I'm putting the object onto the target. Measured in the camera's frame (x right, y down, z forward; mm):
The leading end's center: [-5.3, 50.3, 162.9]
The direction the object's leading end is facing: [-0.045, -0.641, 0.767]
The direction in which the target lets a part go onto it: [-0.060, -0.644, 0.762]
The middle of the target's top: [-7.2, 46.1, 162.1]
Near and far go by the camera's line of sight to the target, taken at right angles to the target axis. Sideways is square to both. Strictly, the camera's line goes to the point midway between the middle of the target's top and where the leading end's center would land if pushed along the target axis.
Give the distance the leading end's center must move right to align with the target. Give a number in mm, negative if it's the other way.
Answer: -1.7
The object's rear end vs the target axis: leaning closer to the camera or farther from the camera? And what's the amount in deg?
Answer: Closer, 0.3°
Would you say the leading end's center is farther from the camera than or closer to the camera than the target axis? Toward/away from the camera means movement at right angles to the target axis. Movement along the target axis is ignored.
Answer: Farther
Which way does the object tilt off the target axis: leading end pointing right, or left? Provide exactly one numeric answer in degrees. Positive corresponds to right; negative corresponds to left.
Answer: +0.8
